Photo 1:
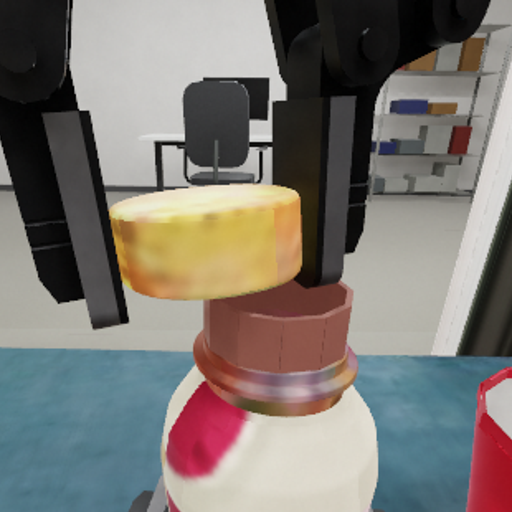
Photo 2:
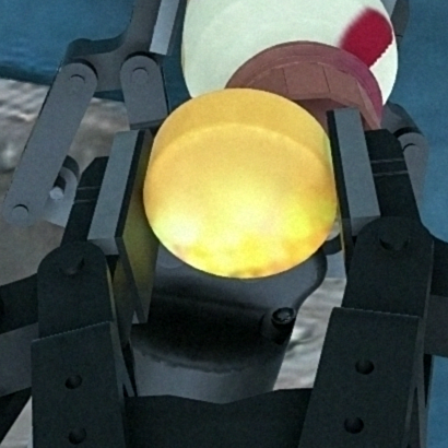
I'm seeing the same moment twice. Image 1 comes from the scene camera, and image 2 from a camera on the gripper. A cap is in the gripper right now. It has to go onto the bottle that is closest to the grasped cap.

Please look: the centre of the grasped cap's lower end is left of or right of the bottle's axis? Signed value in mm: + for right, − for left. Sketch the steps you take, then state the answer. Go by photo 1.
Leading end at x=212, y=271, bottle at x=278, y=287
Gap along the axis ≈ 3.7 mm
Pushed straight on, it lands at x=212, y=286
Its miss has a component of 65.8 px left
Scale that way ≈ 4.5 px/mm
Offset = 65.8 / 4.5 = 14.6 mm
=> -14.6

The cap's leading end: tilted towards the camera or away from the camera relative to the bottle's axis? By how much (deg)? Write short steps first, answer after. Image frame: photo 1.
If it were straight, the cap would be seen about 70° from end-on
It's seen about 70° from end-on
Its tail end leans 70 - 70 = 0°
=> 0°

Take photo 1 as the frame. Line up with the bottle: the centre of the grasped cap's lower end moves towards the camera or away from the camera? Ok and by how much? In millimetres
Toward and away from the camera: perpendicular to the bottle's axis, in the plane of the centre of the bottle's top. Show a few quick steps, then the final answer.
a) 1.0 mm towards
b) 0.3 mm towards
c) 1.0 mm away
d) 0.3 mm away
Photo 1: leading end at x=212, y=271, bottle at x=278, y=287
Photo 2: leading end at x=243, y=160, bottle at x=308, y=157
Let g be the gap along the axis, d the offset away from photo 1's camera, and s the offset to the right in photo 1
s ≈ -14.6 mm
In photo 1 it looks 2.6 mm out along the axis: 0.93 g + 0.37 d + 0.03 s = 2.6
In photo 2 it looks -1.9 mm out along the axis: 0.6 g - 0.73 d + 0.33 s = -1.9
Solving: g = 3.7 mm, d = -1.0 mm
=> c

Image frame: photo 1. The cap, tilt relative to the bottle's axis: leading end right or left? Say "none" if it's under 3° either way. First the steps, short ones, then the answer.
Leading end at x=212, y=271
10 mm back along its center line: x=208, y=226
If it were straight, that would be at x=212, y=226
The difference has a component of 3.7 px left
At about 4.77 px/mm, that's 3.7 / 4.77 = 0.8 mm
Its tail end leans asin(0.8 / 10) = 5° that way, so its leading end points right
=> right
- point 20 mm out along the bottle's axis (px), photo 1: x=284, y=196
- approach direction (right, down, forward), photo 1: [-0.01, 0.92, 0.40]
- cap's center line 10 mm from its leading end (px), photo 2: x=242, y=188
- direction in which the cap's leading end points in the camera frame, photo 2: [0.09, -0.52, 0.85]
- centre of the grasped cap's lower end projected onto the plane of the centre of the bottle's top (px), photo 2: x=242, y=150

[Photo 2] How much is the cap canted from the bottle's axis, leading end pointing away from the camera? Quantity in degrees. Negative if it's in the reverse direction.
2

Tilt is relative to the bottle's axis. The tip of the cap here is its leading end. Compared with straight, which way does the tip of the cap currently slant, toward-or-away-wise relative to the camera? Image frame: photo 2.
Away from the camera

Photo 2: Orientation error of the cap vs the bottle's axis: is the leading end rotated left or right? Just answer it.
right

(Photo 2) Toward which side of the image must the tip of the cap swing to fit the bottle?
Left
